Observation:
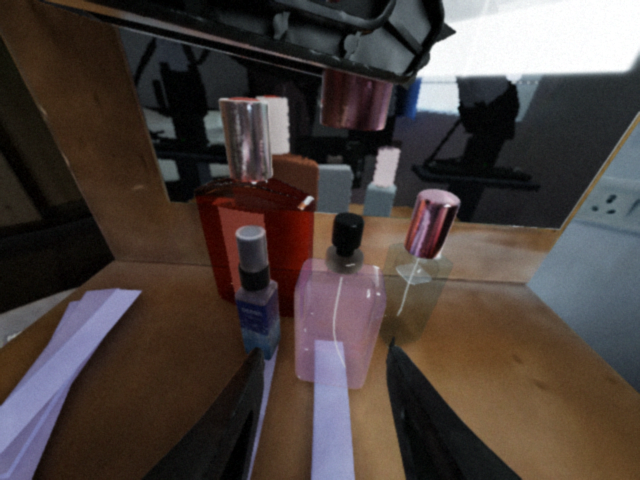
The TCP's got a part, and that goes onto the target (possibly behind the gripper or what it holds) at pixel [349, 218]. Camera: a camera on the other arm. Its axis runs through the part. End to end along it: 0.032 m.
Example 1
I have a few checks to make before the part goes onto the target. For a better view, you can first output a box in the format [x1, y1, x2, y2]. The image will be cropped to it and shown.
[210, 10, 470, 270]
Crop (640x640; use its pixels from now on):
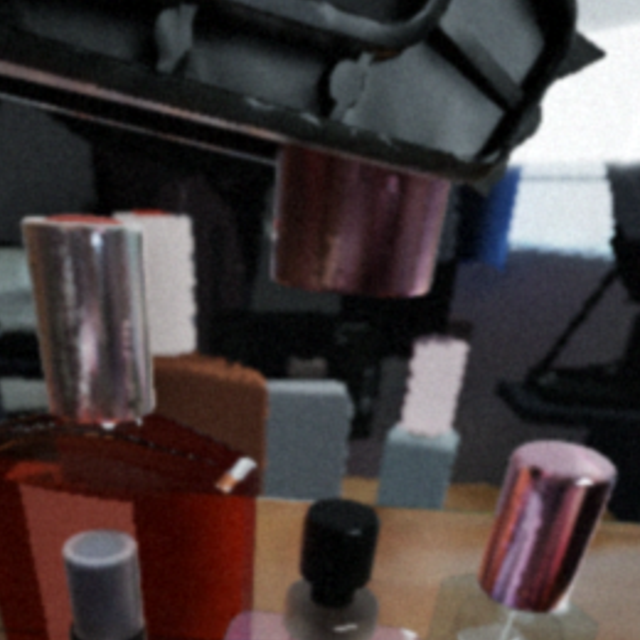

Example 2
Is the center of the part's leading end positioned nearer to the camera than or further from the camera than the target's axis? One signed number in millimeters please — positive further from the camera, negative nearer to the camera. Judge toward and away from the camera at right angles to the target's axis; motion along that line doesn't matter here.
-0.9

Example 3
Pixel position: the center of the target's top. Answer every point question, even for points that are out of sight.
(342, 513)

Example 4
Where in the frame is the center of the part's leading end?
(349, 283)

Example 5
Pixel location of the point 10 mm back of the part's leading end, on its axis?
(361, 183)

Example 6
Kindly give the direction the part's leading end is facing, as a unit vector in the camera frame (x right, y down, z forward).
[-0.06, 0.83, 0.55]

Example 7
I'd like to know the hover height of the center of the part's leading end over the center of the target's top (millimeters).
30.9 mm

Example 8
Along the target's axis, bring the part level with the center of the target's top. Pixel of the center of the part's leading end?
(322, 513)
